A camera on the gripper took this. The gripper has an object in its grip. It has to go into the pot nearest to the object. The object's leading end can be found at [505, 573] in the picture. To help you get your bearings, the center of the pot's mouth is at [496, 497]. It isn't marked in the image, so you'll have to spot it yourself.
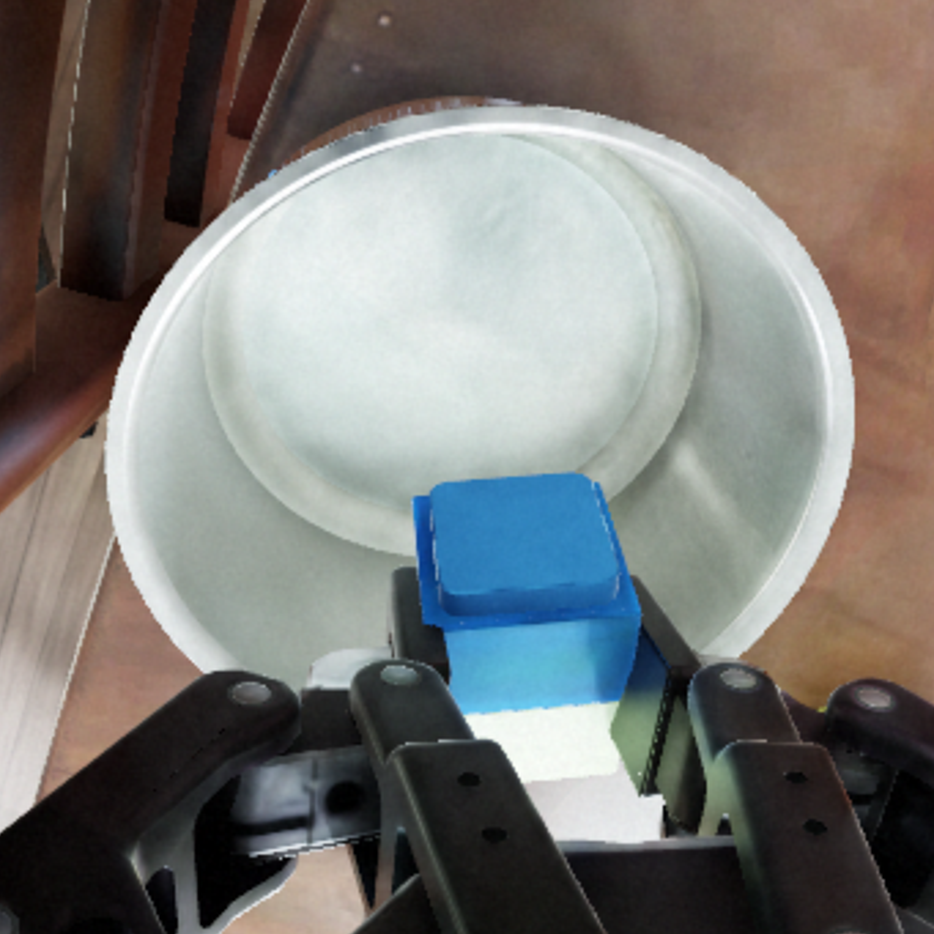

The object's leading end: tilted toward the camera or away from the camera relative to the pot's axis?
Toward

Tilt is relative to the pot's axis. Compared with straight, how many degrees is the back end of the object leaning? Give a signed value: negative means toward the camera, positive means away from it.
+5°

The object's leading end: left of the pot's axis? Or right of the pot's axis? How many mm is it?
Left, 1.7 mm

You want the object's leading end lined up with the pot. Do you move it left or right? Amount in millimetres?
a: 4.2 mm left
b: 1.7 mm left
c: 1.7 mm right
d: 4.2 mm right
c

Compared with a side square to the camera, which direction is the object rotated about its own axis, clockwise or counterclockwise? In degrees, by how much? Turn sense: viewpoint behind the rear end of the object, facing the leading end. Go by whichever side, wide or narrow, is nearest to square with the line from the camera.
Clockwise, 8 degrees

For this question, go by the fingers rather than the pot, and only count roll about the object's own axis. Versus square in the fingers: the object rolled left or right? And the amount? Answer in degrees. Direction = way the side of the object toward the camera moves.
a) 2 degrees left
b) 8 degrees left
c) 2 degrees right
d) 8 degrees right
b

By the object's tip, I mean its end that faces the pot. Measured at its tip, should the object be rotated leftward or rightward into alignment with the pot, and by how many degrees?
Leftward, 2°

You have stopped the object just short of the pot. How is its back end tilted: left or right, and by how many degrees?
Left, 2°
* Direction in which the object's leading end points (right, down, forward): [0.00, -0.63, 0.78]
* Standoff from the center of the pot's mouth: 24.1 mm
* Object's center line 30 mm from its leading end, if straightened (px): [532, 689]
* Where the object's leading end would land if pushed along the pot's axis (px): [488, 500]
